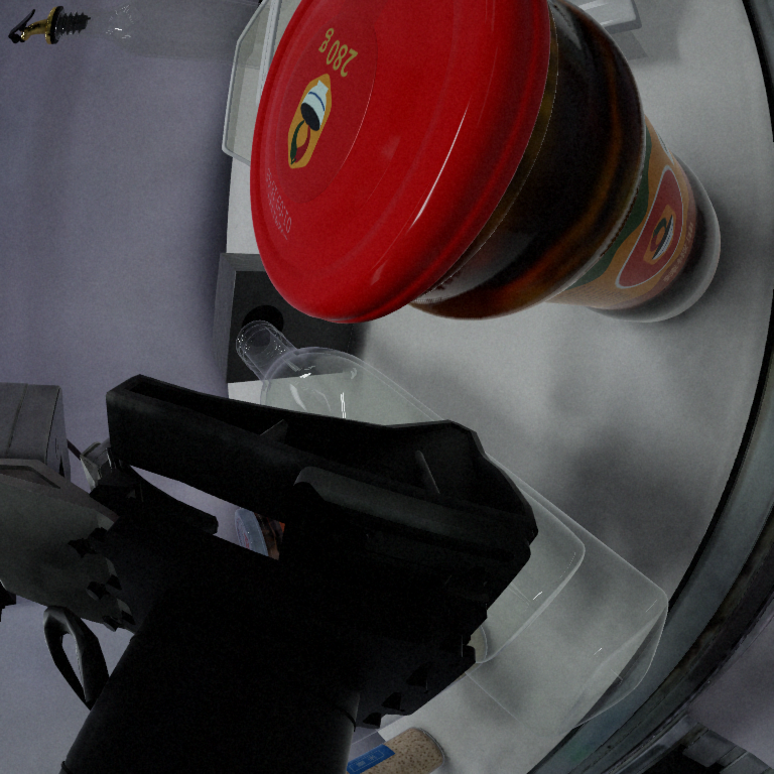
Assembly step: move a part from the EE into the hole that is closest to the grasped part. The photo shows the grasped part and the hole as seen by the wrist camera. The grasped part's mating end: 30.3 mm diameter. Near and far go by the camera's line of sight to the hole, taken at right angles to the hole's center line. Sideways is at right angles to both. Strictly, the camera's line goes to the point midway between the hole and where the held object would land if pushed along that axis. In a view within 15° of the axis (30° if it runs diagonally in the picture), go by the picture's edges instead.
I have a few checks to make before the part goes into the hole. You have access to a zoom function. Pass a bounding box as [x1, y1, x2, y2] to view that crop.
[170, 270, 340, 440]
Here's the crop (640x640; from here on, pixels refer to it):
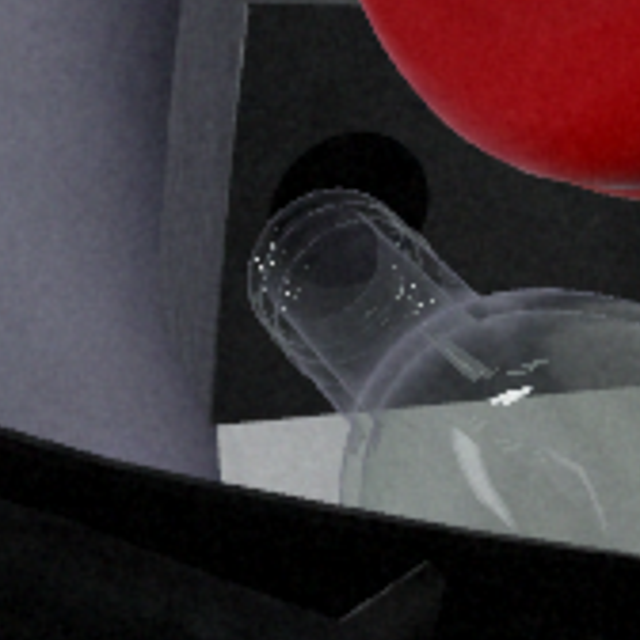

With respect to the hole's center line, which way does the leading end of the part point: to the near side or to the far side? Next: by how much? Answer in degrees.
4 degrees to the near side

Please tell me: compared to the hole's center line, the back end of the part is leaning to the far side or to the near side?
Far side

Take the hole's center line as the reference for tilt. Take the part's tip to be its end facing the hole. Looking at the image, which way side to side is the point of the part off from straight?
Left

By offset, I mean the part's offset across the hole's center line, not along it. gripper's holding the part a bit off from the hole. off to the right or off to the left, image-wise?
to the left

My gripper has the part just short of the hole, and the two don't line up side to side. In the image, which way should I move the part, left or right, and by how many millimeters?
Right, 10 mm
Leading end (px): (321, 262)
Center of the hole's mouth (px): (350, 211)
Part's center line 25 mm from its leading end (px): (381, 325)
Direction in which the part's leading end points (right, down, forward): [-0.64, -0.50, 0.58]
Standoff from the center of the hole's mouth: 11 mm
